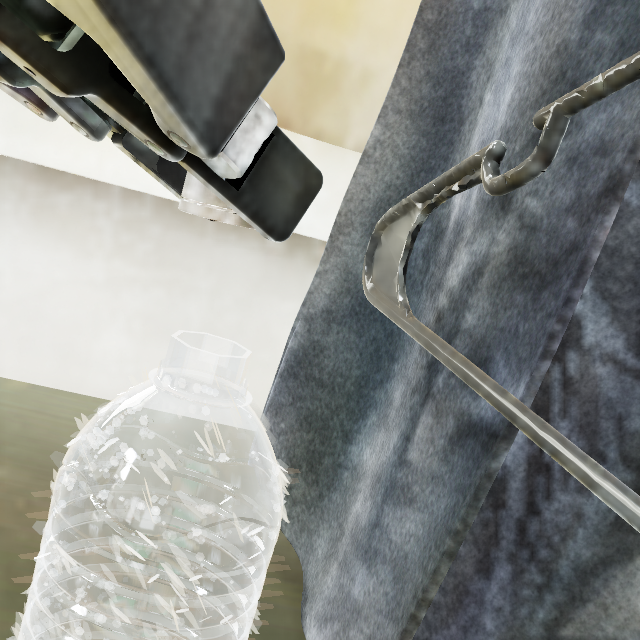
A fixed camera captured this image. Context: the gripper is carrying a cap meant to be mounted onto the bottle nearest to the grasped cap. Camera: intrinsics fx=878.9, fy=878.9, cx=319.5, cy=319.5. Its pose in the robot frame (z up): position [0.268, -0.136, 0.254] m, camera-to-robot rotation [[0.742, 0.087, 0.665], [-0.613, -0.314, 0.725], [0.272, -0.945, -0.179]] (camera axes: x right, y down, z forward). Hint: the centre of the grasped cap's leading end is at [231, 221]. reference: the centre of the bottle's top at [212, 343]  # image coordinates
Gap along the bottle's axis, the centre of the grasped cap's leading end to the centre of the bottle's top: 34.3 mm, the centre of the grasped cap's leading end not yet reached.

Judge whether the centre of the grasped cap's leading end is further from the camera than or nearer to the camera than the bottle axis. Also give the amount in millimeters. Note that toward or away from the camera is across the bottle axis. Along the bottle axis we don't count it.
Nearer, 3 mm
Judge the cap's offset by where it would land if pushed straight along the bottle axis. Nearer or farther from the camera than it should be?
nearer
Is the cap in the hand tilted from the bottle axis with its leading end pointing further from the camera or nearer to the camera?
Nearer
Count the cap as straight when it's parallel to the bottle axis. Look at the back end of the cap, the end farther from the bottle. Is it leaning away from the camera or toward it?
Away
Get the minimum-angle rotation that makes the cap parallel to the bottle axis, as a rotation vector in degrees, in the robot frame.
[4, 0, 0]
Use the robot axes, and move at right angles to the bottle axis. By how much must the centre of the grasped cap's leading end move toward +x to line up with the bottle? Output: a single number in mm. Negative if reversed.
4
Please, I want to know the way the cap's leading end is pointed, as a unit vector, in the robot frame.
[0.01, -0.06, -1.00]
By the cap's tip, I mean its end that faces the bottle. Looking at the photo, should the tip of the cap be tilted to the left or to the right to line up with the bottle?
To the left.
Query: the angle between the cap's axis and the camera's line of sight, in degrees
87°
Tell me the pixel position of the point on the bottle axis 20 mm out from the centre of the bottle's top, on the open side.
[230, 274]
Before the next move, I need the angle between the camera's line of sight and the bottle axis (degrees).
76°
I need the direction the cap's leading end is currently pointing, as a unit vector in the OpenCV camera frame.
[-0.23, 0.96, 0.14]
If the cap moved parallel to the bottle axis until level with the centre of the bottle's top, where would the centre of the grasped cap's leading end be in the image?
[199, 342]
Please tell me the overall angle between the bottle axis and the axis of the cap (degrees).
4°
